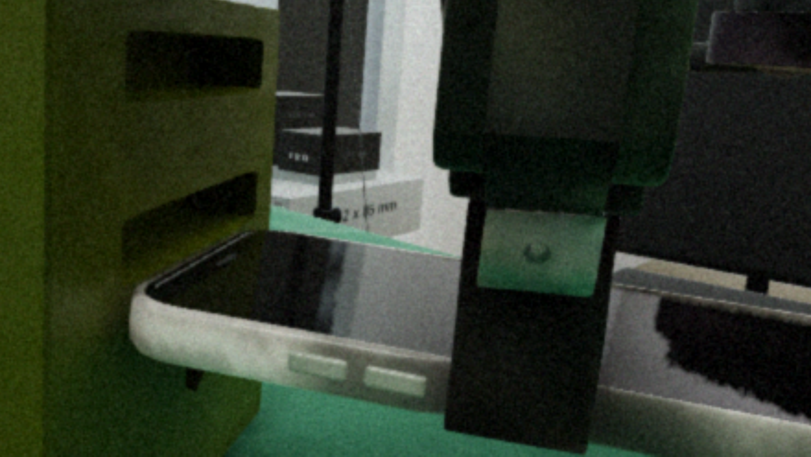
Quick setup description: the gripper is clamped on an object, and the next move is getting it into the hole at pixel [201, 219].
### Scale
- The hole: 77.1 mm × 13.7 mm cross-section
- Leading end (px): (188, 276)
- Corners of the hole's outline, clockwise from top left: (121, 220), (257, 168), (255, 218), (120, 293)
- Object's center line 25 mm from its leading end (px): (300, 297)
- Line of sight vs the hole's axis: 68.9°
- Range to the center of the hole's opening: 19.8 cm
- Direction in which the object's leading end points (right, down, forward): [-0.97, -0.15, 0.20]
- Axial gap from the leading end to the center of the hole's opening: 2.0 mm
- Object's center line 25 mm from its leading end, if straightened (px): (301, 290)
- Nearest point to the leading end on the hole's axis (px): (210, 220)
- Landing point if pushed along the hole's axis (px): (179, 275)

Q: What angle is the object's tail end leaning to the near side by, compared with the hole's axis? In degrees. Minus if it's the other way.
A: -0.5

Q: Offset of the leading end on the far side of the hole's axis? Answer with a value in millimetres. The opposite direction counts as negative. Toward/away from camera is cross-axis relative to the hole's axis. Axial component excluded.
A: -8.5

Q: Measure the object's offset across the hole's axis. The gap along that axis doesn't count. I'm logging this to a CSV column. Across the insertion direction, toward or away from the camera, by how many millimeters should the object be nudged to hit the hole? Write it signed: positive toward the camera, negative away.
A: -8.5

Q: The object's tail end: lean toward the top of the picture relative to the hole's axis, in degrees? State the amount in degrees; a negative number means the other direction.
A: -3.0

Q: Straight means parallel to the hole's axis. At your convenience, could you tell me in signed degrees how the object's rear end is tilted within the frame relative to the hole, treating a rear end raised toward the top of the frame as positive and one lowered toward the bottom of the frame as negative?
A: -3.0°
